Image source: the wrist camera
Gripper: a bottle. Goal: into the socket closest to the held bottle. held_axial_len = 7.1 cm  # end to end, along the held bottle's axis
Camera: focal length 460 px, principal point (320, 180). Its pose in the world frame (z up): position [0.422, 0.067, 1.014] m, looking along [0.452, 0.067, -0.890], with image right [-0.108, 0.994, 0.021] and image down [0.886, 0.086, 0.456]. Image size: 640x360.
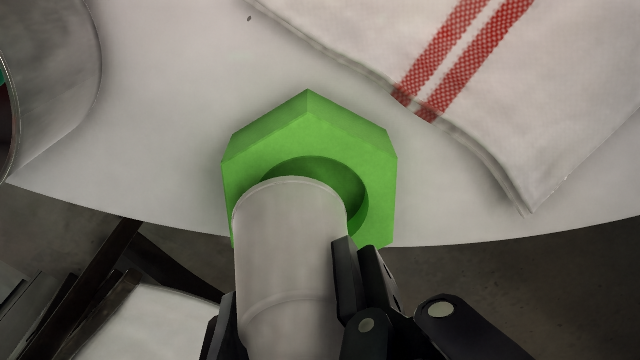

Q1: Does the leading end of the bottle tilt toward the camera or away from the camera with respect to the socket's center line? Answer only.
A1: toward
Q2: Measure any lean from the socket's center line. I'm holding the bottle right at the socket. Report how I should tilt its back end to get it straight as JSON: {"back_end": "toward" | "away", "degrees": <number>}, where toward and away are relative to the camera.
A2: {"back_end": "toward", "degrees": 7}
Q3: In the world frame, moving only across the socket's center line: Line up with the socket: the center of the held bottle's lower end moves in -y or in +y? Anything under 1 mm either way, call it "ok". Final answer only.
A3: +y
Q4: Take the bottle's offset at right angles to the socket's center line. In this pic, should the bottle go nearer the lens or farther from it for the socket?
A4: Nearer
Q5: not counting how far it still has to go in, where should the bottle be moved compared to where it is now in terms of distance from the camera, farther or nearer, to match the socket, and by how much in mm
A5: nearer, 3.2 mm
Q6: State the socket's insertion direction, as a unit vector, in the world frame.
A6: [0.00, 0.00, -1.00]
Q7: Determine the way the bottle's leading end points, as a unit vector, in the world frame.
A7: [-0.11, -0.09, -0.99]
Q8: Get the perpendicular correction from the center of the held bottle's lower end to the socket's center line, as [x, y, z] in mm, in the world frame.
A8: [-3.7, 8.3, 0.0]
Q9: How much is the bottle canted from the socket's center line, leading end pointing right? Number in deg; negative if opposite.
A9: -5
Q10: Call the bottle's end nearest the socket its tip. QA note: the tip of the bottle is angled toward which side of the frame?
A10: Left
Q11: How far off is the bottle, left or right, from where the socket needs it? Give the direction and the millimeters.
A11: 8.5 mm left
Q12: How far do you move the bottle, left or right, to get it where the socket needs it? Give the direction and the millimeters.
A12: 8.5 mm right
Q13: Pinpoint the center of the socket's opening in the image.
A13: (310, 205)
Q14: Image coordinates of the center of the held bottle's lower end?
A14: (289, 220)
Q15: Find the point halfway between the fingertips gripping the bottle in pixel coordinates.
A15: (296, 277)
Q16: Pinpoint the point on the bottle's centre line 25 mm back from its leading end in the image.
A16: (292, 264)
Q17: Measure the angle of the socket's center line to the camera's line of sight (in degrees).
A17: 30°
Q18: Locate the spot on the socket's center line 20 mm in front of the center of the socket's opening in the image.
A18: (310, 232)
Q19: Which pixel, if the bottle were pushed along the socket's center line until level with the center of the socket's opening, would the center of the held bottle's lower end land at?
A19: (290, 211)
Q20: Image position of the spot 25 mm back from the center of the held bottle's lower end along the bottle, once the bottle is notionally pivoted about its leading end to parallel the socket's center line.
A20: (286, 257)
